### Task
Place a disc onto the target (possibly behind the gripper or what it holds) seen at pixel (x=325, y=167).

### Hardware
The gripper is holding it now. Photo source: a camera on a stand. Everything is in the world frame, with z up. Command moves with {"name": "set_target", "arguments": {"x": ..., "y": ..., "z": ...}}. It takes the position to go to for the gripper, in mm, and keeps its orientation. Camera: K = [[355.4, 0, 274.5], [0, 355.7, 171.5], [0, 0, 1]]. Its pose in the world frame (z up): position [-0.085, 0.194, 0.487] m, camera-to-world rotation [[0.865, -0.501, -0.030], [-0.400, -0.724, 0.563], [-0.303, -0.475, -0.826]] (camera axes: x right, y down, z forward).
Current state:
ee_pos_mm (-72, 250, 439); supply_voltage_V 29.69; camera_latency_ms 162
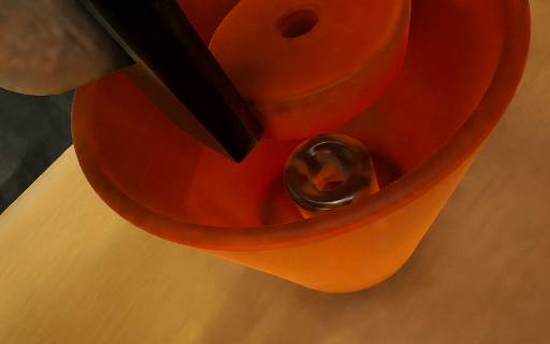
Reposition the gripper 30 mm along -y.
{"name": "set_target", "arguments": {"x": -72, "y": 220, "z": 439}}

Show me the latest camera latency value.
162 ms

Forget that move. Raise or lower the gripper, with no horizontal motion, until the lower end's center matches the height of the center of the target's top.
{"name": "set_target", "arguments": {"x": -72, "y": 250, "z": 397}}
